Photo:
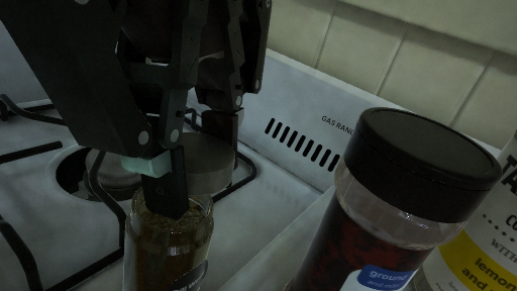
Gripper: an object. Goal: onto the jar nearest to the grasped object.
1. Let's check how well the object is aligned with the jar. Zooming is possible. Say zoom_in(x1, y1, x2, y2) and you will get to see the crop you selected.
zoom_in(90, 80, 280, 270)
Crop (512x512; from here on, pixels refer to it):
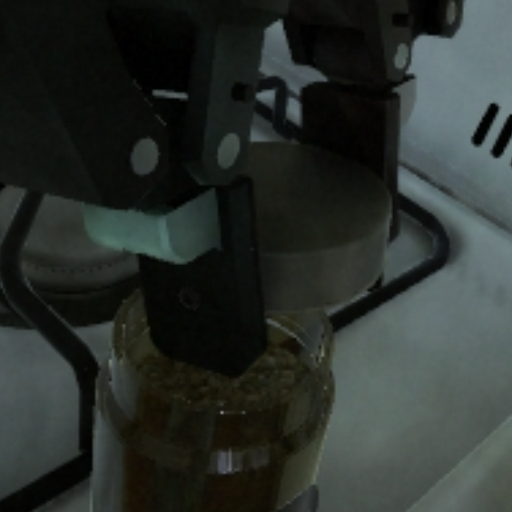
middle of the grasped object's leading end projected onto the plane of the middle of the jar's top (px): (274, 259)
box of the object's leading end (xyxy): [158, 192, 386, 316]
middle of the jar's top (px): (227, 329)

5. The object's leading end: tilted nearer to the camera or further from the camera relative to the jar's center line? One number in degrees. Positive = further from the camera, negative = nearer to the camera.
-3

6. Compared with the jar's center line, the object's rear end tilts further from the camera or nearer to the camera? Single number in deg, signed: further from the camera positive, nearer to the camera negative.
3

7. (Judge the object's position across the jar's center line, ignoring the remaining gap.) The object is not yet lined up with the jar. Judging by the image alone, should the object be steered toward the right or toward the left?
Toward the left

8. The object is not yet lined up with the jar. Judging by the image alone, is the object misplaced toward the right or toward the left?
Toward the right
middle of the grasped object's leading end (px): (276, 247)
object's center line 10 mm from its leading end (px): (279, 205)

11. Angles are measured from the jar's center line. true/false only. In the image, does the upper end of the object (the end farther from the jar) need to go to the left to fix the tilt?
false
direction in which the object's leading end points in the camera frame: [-0.15, 0.88, 0.46]
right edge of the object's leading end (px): (386, 254)
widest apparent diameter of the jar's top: 222 px
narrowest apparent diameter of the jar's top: 149 px
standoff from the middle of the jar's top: 2.9 mm

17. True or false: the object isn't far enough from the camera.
False

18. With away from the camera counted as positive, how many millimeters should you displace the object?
-22.6 mm
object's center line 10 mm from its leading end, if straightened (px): (283, 207)
